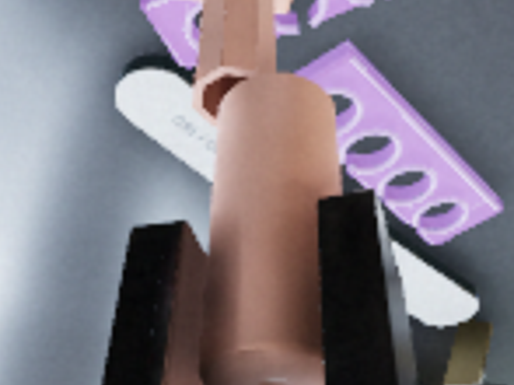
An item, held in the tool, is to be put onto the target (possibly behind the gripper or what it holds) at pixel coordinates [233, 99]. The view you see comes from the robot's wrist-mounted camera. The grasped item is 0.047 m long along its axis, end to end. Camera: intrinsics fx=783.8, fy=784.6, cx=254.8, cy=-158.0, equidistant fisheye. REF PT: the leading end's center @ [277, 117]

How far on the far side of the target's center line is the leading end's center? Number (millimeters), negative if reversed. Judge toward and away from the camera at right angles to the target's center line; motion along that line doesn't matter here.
+0.1
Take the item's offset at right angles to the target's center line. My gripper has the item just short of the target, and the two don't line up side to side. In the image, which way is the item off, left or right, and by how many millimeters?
Right, 6.7 mm
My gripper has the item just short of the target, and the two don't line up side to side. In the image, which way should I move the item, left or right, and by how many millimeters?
Left, 6.7 mm
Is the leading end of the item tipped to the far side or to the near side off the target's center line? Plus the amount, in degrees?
far side, 1°
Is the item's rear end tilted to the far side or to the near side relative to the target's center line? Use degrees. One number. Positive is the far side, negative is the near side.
-1
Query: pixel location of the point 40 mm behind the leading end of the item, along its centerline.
[275, 335]
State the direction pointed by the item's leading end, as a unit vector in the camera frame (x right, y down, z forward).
[0.02, -0.36, 0.93]
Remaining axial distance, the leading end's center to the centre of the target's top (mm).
4.2 mm
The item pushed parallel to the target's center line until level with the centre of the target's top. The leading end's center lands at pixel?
[276, 100]
